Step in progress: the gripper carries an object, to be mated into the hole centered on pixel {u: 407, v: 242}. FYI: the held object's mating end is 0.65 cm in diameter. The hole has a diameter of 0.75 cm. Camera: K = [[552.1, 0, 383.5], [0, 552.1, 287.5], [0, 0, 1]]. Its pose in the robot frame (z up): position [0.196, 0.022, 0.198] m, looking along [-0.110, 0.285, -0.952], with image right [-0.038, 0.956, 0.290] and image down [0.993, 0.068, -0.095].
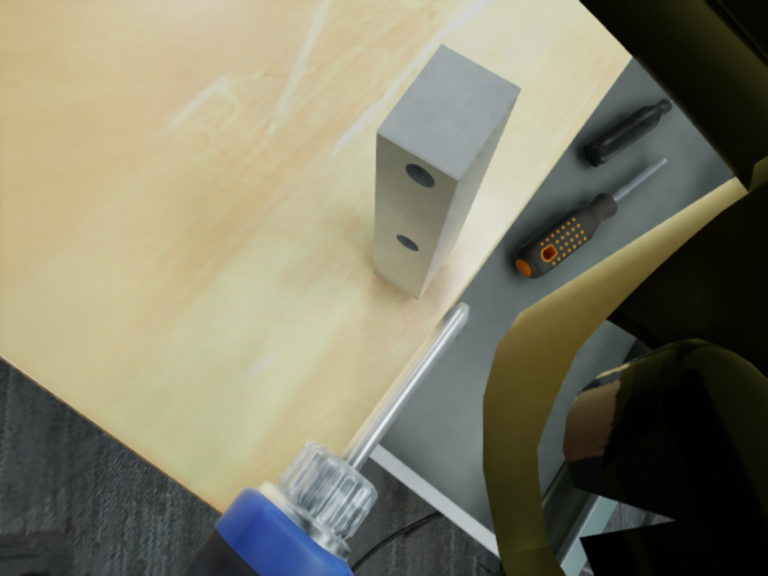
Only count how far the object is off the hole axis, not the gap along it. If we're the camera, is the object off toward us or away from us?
away from us
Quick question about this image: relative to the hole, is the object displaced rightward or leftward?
It's displaced rightward.
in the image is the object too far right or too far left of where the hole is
too far right
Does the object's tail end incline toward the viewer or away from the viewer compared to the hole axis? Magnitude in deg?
toward, 4.6°
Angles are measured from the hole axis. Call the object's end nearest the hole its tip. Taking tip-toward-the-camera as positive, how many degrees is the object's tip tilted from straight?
-4.6 degrees
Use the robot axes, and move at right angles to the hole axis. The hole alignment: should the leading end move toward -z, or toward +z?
+z
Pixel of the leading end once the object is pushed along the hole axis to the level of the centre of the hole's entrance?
[470, 296]
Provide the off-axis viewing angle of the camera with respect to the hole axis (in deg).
70.6°
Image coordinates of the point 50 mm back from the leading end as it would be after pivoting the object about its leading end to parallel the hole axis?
[373, 451]
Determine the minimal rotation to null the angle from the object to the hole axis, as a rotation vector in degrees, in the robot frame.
[2, 3, 6]
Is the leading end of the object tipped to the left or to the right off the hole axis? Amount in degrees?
right, 4.7°
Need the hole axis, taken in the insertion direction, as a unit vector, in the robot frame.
[-0.84, 0.54, 0.00]
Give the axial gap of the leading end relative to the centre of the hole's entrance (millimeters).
3.3 mm
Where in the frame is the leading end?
[465, 305]
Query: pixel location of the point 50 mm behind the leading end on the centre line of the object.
[362, 442]
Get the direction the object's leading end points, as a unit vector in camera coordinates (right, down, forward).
[0.60, -0.73, 0.32]
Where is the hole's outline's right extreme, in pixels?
[418, 250]
